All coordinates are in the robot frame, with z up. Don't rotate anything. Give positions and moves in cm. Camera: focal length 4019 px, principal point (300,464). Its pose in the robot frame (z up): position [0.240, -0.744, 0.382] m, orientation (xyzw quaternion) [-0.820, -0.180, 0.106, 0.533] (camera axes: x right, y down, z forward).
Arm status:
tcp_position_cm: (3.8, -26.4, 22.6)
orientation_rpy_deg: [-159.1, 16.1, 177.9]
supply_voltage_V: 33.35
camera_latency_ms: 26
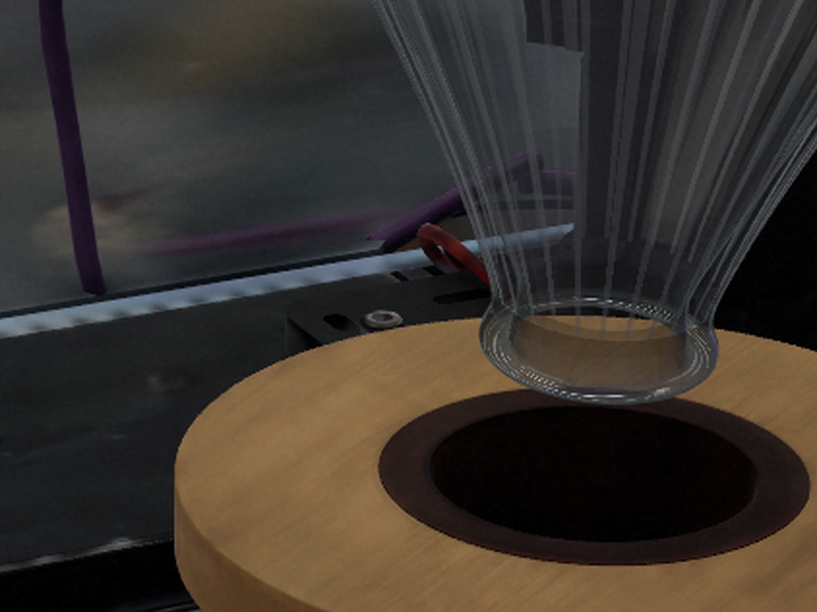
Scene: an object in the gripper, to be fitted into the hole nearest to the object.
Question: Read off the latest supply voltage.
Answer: 33.35 V

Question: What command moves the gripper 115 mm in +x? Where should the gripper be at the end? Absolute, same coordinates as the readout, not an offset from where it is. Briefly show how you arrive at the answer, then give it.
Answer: Now at (3.8, -26.4, 22.6)
Move by (11.5, 0.0, 0.0)
x: 3.8 + 11.5 = 15.3
y: -26.4 + 0.0 = -26.4
z: 22.6 + 0.0 = 22.6
Final answer: (15.3, -26.4, 22.6)
